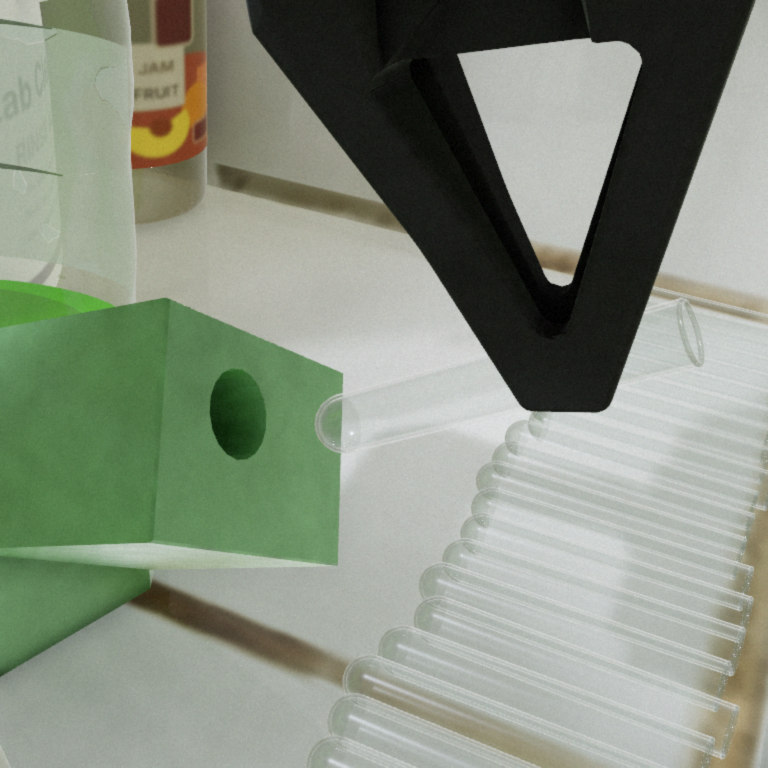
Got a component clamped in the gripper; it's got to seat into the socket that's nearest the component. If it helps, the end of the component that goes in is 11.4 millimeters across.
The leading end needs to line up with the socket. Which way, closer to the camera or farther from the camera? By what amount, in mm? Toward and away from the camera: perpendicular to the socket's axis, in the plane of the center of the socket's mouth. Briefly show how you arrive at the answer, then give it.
Leading end at x=320, y=430, socket at x=239, y=414
Gap along the axis ≈ 10.5 mm
Pushed straight in, it lands at x=275, y=434
Its miss has a component of 34.1 px farther from the camera
Scale that way ≈ 3.07 px/mm
Offset = 34.1 / 3.07 = 11.1 mm
So: 11.1 mm closer
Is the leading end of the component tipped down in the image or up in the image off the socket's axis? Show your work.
Leading end at x=320, y=430
50 mm back along its center line: x=562, y=366
If it were straight, that would be at x=569, y=406
The difference has a component of 40.4 px up in the image
At about 5.93 px/mm, that's 40.4 / 5.93 = 6.8 mm
Its back end leans asin(6.8 / 50) = 8° that way, so its leading end points down in the image
So: down
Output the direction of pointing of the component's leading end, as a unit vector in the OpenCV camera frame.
[-0.85, 0.24, 0.48]
